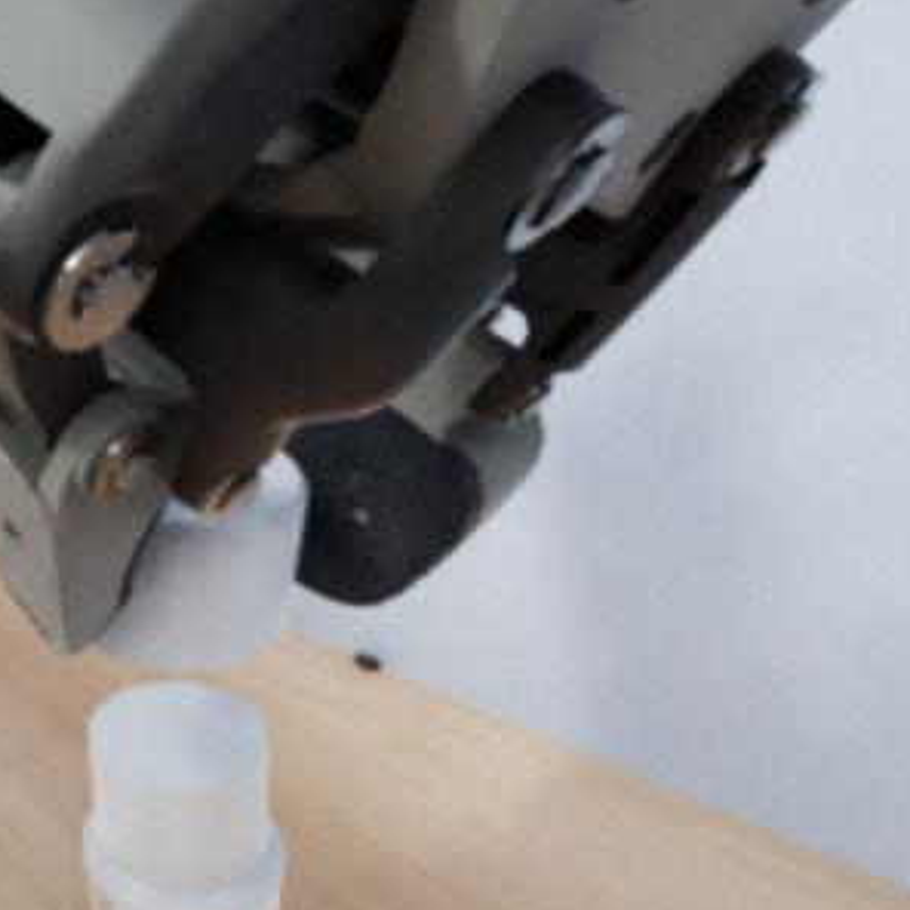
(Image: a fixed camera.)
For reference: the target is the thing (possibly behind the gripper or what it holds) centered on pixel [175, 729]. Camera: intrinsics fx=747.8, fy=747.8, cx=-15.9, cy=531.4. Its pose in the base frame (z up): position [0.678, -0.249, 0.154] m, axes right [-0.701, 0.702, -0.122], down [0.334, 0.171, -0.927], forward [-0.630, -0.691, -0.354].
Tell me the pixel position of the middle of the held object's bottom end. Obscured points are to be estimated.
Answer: [168, 599]

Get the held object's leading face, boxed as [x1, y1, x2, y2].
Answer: [57, 543, 286, 672]

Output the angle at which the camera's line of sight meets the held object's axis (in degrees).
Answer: 56

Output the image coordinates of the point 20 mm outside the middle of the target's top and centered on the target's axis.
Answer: [171, 634]

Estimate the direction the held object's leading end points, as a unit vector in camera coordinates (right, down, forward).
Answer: [0.06, 0.87, 0.49]

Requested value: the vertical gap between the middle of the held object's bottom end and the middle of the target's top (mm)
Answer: 29.0

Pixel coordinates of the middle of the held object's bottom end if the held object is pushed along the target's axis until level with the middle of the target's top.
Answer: [174, 744]

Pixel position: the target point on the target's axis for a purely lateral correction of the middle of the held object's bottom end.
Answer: [170, 588]

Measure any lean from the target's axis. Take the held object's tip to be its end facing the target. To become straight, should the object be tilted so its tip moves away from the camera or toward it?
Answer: It should be tilted so its tip moves toward the camera.

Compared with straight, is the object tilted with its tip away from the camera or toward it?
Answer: It's tilted with its tip away from the camera.

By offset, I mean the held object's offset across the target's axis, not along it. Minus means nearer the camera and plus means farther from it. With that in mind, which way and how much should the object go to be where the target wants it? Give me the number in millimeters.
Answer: +4.3 mm

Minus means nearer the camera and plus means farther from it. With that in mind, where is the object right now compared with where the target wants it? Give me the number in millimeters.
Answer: -4.3 mm

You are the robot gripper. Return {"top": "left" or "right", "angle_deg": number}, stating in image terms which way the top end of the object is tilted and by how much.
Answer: {"top": "right", "angle_deg": 5}

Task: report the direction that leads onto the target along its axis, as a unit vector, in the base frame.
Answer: [0.00, 0.00, -1.00]

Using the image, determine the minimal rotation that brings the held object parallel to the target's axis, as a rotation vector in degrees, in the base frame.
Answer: [9, -3, 0]
